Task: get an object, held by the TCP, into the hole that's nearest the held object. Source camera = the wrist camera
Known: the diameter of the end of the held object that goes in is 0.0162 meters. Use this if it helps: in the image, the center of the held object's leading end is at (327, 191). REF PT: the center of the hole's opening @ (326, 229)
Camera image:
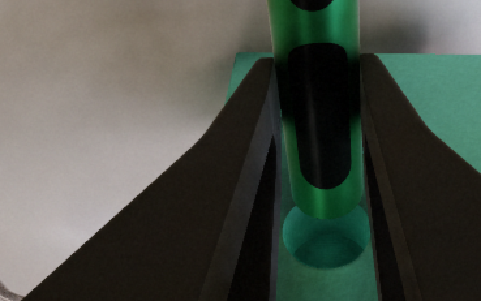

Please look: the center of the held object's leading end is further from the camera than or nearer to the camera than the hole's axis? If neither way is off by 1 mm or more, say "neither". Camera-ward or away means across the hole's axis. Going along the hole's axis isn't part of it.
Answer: Further

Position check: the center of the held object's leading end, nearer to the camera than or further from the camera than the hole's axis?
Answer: Further
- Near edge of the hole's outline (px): (329, 269)
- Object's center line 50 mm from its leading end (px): (314, 15)
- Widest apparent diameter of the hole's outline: 88 px
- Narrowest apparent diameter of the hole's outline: 74 px
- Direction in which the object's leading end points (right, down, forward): [0.05, 0.73, 0.68]
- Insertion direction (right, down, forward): [0.04, 0.73, 0.68]
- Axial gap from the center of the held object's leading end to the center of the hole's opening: 2.4 mm
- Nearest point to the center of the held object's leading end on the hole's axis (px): (326, 223)
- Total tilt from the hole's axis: 0.4 deg
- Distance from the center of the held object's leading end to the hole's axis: 8.5 mm
